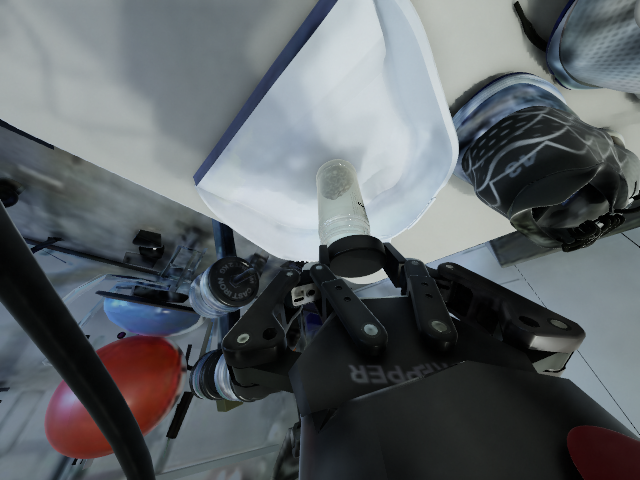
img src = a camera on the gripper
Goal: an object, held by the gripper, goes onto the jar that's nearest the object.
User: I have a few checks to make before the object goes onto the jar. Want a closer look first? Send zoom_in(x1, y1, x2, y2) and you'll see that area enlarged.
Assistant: zoom_in(300, 200, 420, 320)
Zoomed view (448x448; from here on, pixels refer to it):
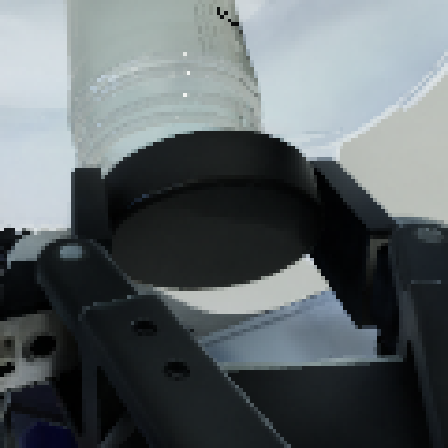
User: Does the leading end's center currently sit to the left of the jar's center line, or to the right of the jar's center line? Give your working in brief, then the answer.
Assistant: Leading end at [203, 194], jar at [172, 173]
Gap along the axis ≈ 5.5 mm
Pushed straight on, it lands at [199, 175]
Its miss has a component of 26.5 px to the right
Scale that way ≈ 4.26 px/mm
Offset = 26.5 / 4.26 = 6.2 mm
So: Right
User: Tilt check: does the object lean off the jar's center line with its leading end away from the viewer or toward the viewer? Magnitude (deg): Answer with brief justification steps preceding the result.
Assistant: Leading end at [203, 194]
10 mm back along its center line: [209, 231]
If it were straight, that would be at [209, 231]
The difference has a component of 0.0 px toward the viewer
At about 2.18 px/mm, that's 0.0 / 2.18 = 0.0 mm
Its tail end leans asin(0.0 / 10) = 0° that way
So: 0°
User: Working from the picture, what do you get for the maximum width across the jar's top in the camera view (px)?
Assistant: 184 px
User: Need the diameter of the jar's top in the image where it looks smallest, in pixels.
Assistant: 103 px
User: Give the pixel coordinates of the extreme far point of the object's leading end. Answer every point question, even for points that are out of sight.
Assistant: [209, 245]
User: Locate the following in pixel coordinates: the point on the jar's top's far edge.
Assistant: [181, 219]
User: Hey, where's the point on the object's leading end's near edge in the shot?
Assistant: [194, 130]
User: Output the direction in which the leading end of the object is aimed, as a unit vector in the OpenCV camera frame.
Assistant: [-0.03, -0.80, 0.60]
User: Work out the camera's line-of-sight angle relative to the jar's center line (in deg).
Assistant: 56°
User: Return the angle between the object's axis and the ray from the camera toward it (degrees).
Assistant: 58°
